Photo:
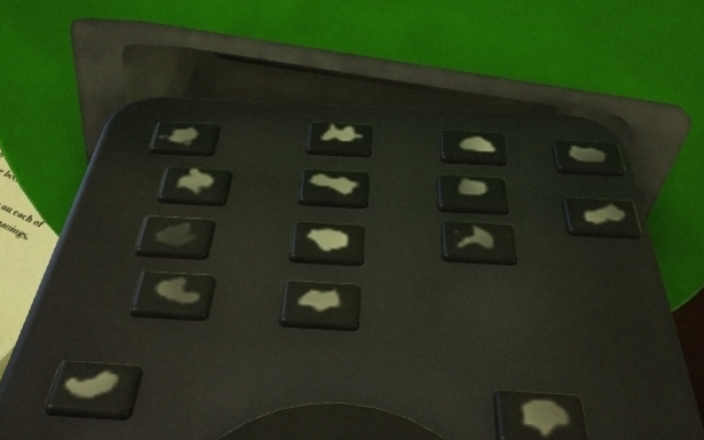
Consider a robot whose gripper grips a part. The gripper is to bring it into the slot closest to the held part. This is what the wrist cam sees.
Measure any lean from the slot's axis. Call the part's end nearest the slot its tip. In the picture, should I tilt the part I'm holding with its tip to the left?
No
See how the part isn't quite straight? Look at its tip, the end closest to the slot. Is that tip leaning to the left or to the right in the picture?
Left
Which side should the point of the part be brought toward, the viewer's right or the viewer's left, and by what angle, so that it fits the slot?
The viewer's right, 4°
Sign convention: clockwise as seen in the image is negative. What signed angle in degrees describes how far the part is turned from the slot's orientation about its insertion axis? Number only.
5
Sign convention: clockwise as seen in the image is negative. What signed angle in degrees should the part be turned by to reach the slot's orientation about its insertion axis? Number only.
-5
